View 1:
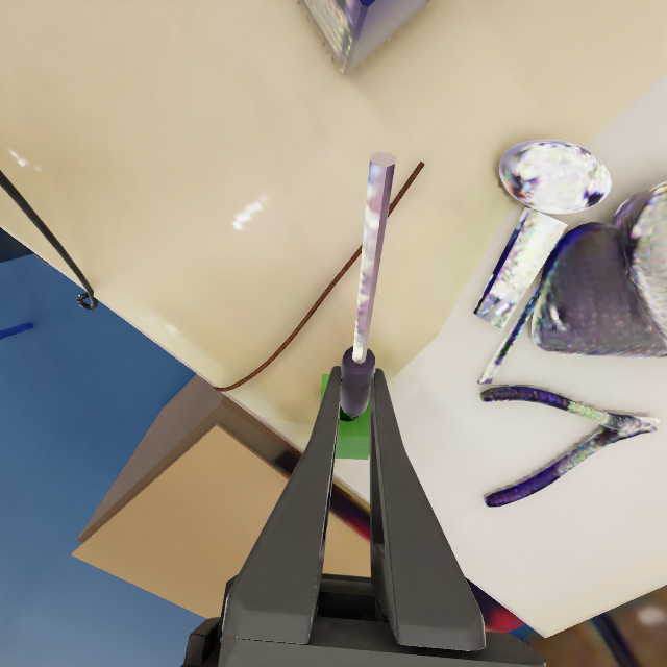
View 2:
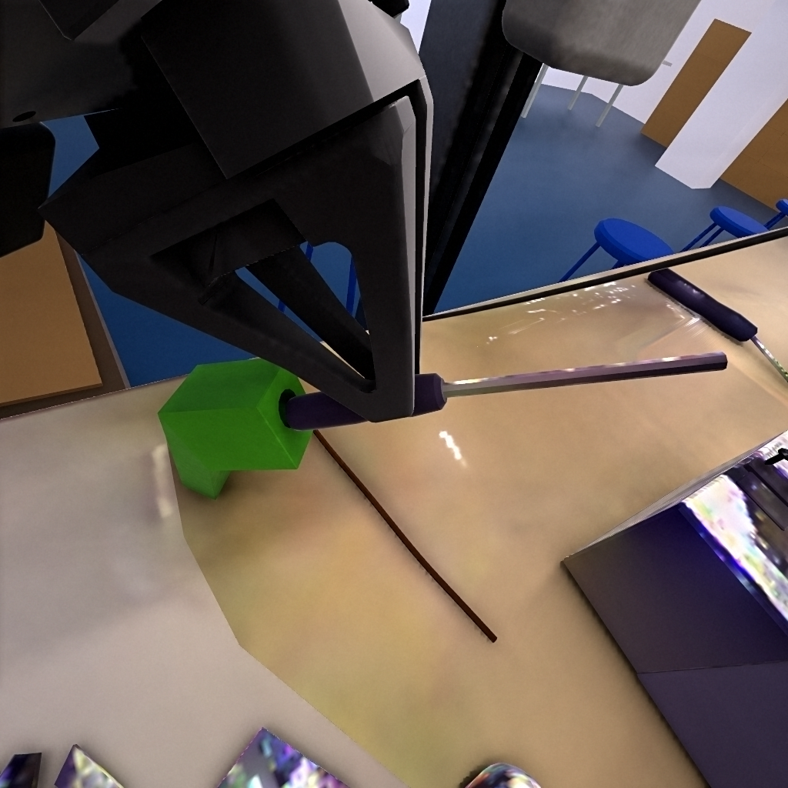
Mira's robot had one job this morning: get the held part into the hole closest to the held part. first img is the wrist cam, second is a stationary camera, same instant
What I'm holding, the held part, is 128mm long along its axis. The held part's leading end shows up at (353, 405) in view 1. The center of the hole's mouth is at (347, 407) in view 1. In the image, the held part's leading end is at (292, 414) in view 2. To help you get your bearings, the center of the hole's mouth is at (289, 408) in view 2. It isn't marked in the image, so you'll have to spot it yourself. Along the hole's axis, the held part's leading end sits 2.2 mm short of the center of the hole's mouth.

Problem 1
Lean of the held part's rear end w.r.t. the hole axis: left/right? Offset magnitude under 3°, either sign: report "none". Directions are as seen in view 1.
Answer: none
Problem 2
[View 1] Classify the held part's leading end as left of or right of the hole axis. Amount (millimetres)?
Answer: 3 mm right
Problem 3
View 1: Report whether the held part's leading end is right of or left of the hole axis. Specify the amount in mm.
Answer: 3 mm right
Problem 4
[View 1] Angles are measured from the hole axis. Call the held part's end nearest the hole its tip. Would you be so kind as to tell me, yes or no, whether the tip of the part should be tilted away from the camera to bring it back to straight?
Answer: No
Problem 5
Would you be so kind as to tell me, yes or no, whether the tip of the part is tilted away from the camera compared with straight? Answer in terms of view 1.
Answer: Yes
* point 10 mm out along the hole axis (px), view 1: (347, 399)
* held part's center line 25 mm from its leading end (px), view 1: (355, 387)
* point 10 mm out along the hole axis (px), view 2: (314, 406)
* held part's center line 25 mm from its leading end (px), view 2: (355, 405)
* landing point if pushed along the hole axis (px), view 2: (286, 414)
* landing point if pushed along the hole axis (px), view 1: (353, 407)
